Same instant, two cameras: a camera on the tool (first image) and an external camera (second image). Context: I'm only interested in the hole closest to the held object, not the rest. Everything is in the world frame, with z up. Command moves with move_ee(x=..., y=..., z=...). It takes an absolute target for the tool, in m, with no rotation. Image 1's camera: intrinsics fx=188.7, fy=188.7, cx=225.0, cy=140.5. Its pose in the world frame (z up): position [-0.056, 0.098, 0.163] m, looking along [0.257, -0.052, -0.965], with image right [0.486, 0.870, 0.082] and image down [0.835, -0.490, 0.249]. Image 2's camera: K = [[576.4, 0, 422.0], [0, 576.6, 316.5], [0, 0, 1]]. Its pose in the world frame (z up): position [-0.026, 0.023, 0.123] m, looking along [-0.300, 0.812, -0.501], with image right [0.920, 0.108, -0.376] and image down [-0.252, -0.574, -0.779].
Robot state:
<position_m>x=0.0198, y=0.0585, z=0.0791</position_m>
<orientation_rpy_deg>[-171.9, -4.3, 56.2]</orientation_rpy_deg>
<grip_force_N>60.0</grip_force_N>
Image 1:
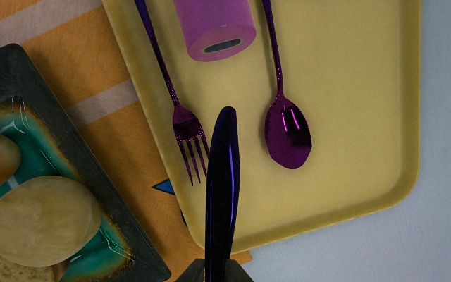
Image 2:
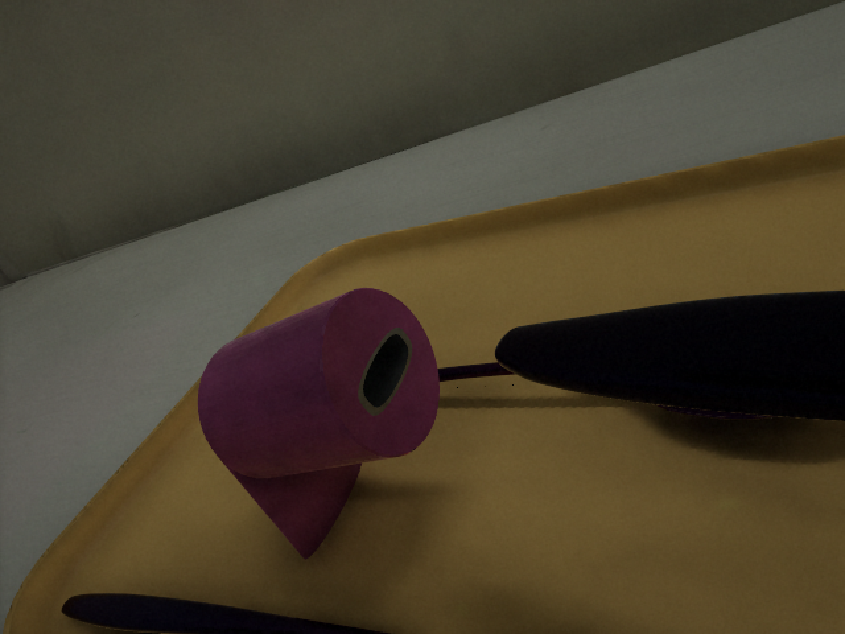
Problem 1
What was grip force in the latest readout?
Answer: 60.0 N
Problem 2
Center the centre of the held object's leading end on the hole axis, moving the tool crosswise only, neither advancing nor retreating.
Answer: move_ee(x=0.0213, y=0.0634, z=0.0778)
